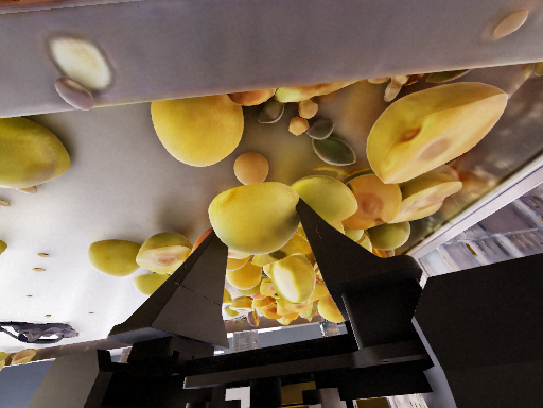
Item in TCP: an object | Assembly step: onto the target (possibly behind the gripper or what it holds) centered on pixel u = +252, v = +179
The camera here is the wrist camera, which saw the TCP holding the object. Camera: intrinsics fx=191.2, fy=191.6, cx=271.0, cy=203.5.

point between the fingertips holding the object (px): [259, 214]
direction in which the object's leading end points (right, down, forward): [-0.14, -0.79, 0.60]
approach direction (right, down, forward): [-0.13, -0.79, 0.60]
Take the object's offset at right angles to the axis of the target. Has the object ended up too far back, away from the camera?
No
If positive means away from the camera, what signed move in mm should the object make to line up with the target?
+3.4 mm
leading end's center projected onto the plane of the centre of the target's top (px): [252, 176]
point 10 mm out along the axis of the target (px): [253, 188]
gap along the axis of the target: 33.8 mm
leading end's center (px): [255, 210]
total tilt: 1°
